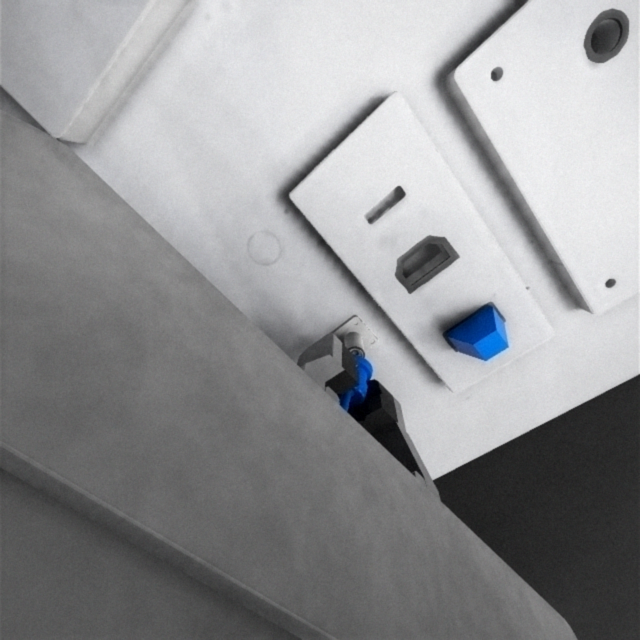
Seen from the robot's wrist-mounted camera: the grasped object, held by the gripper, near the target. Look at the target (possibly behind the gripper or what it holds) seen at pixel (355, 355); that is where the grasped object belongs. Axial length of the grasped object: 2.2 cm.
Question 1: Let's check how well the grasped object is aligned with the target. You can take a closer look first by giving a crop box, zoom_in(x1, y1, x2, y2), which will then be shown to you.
zoom_in(320, 320, 420, 420)
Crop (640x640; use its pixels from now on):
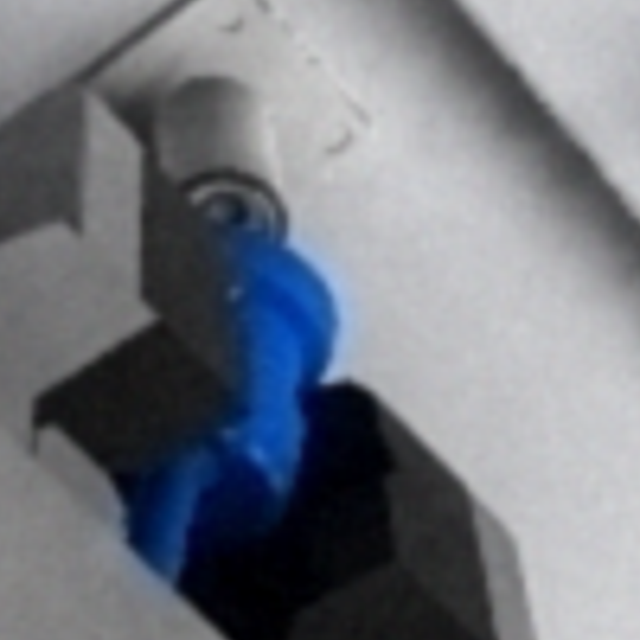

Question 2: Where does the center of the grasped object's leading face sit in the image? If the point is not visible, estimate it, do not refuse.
(225, 299)

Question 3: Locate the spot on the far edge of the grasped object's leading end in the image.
(242, 378)

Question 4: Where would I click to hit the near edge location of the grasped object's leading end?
(207, 215)

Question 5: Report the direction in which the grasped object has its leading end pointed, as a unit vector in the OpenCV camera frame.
[0.30, -0.61, 0.74]

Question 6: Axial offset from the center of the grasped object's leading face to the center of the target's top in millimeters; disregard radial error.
6.3 mm

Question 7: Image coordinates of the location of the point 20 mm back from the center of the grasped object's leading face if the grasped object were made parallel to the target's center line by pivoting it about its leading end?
(246, 493)

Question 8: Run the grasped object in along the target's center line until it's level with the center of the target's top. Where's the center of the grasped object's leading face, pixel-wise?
(219, 249)

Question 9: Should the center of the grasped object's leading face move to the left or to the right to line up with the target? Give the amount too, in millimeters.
Right, 0.5 mm

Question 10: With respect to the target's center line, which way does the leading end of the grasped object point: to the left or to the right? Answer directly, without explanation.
Right

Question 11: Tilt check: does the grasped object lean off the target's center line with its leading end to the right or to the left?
Right

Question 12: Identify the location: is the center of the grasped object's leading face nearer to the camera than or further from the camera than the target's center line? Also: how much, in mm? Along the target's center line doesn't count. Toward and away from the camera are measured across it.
Further, 1.5 mm

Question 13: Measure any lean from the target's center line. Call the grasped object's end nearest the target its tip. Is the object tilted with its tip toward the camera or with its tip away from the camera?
It's tilted 14° with its tip toward the camera.
